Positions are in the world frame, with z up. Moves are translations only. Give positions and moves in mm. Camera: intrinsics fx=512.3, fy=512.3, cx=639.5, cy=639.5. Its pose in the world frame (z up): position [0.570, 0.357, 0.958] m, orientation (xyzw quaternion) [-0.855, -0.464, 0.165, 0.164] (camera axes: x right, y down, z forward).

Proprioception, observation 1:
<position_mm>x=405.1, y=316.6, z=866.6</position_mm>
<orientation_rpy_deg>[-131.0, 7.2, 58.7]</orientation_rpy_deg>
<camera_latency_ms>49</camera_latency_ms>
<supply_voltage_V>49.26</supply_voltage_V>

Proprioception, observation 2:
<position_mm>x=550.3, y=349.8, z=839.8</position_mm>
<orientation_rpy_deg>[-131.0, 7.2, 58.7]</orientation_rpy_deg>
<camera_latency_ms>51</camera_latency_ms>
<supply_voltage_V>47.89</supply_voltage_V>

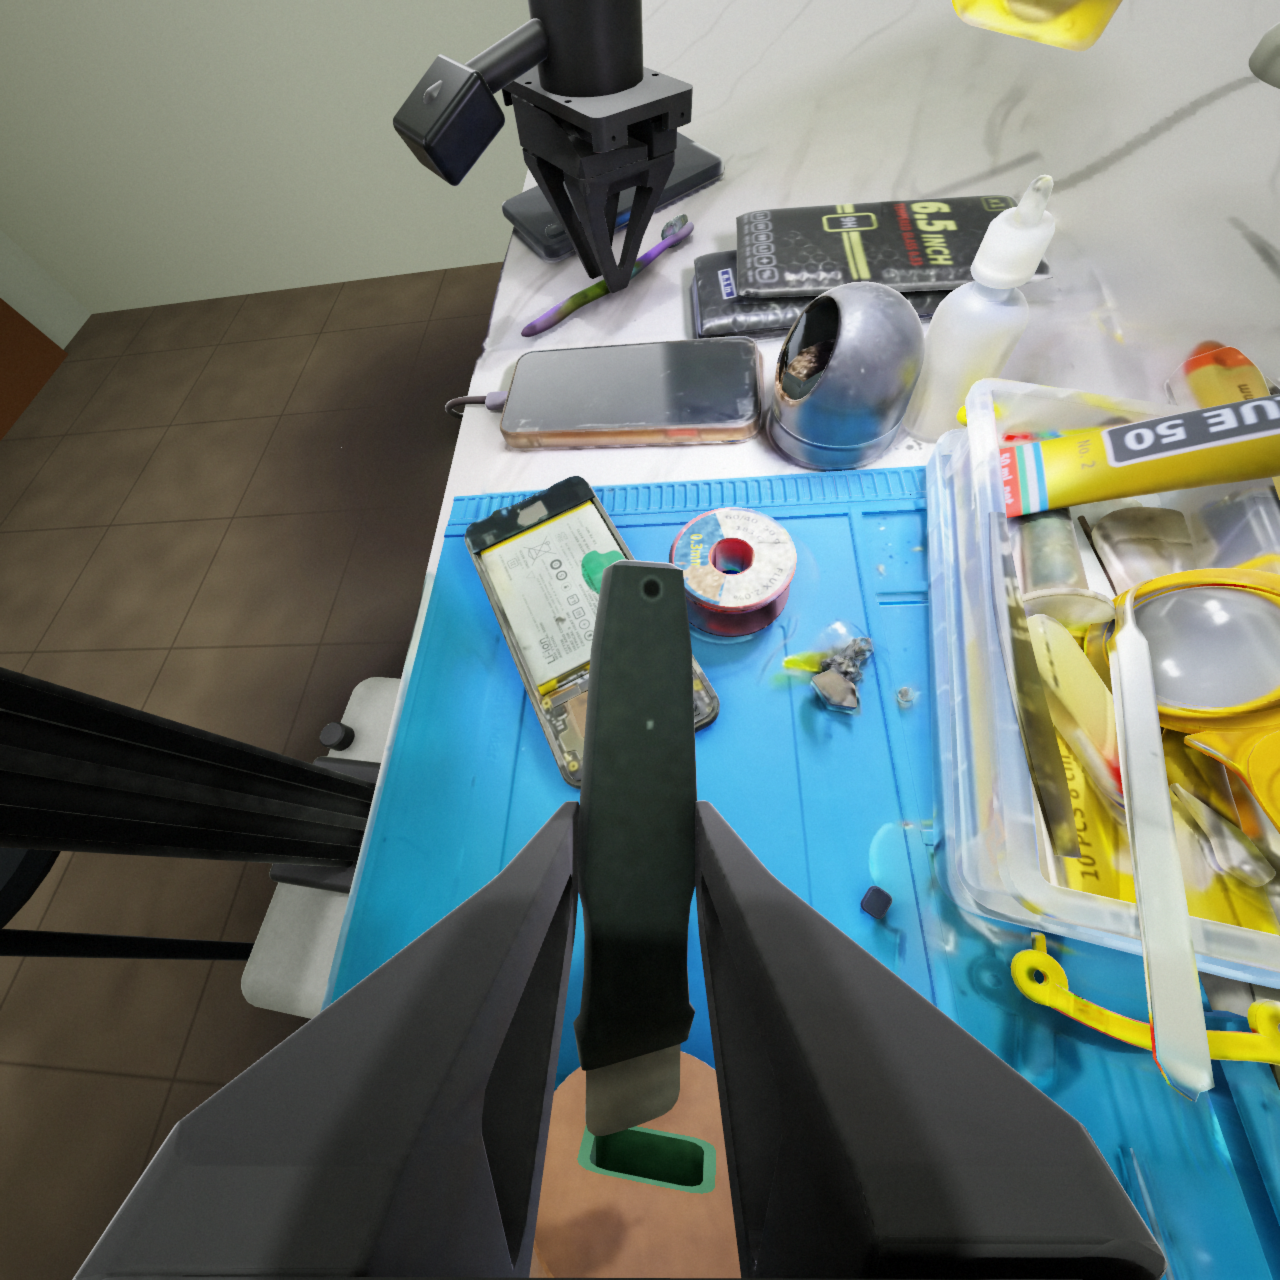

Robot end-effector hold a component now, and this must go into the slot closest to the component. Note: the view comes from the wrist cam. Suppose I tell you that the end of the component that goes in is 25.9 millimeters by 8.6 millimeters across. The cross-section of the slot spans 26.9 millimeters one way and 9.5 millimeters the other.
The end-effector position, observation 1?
x=405.1, y=316.6, z=866.6
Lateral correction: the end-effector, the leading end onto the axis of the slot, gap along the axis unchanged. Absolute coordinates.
x=546.4, y=354.6, z=830.7
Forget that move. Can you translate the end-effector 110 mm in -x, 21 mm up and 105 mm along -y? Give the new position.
x=440.3, y=244.8, z=860.8
